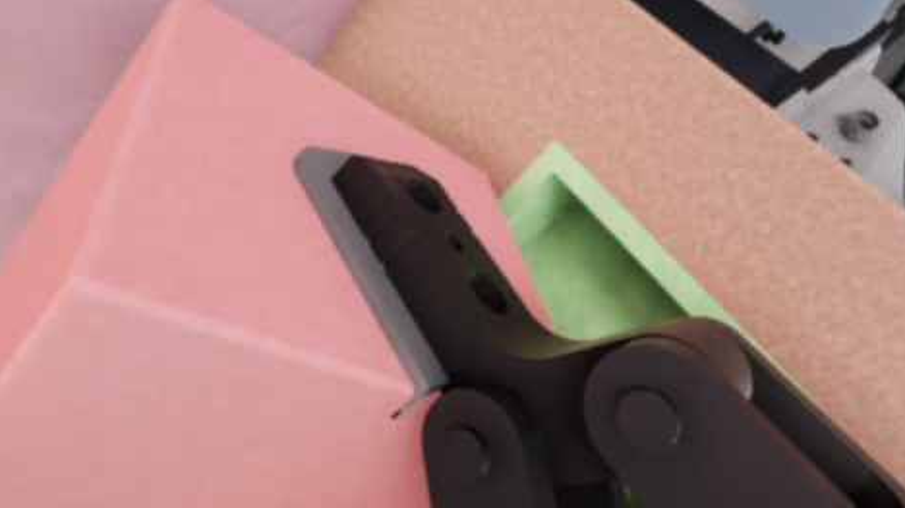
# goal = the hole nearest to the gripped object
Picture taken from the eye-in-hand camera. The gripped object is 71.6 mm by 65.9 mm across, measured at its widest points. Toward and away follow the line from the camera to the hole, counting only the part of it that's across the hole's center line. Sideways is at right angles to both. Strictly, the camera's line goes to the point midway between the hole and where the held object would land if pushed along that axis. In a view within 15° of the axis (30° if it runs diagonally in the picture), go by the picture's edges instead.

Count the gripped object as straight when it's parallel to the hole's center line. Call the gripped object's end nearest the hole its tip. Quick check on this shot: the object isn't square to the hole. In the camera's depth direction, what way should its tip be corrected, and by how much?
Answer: Away from the camera, 7°
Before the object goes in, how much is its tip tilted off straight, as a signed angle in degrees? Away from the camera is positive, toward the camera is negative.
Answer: -7°
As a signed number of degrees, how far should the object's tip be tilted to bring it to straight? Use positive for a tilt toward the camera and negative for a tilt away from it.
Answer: -7°
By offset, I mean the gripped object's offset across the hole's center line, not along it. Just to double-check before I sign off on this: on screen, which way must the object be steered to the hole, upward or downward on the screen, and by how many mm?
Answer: Downward, 12.7 mm
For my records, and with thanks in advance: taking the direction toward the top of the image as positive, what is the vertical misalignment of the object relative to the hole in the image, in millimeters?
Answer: +12.7 mm
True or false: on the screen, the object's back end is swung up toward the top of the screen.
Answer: True
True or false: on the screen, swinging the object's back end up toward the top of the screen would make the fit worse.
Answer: True
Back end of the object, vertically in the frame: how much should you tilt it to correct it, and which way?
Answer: 26°, down
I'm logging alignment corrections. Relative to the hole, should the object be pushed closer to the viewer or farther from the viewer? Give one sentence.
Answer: It should be pushed closer to the viewer.
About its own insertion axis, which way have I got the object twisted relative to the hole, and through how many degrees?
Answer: Clockwise, through 4 degrees.
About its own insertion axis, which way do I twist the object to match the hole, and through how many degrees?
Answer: Counterclockwise, through 4 degrees.
